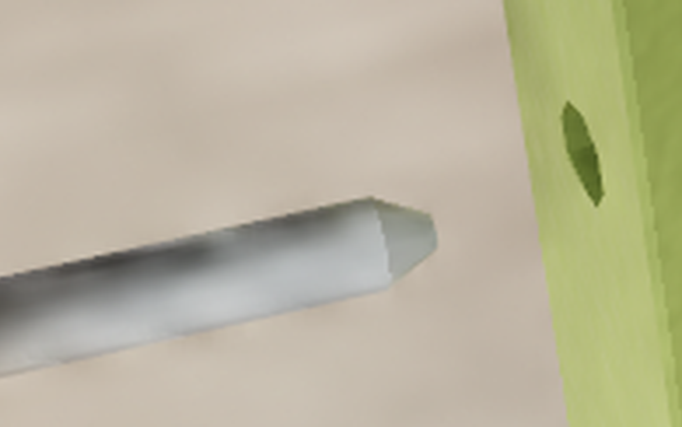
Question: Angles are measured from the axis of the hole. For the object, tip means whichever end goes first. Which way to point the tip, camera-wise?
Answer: Away from the camera.

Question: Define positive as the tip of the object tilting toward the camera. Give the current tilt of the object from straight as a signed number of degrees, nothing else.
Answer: 3

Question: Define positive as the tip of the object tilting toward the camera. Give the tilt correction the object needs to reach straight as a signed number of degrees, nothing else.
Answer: -3

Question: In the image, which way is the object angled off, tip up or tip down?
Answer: Tip down

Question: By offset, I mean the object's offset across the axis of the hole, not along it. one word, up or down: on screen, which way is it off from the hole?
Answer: down

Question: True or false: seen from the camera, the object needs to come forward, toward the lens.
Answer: False

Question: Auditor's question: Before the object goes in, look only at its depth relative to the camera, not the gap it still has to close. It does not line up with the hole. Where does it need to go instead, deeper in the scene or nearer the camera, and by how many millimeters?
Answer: Deeper in the scene, 1 mm
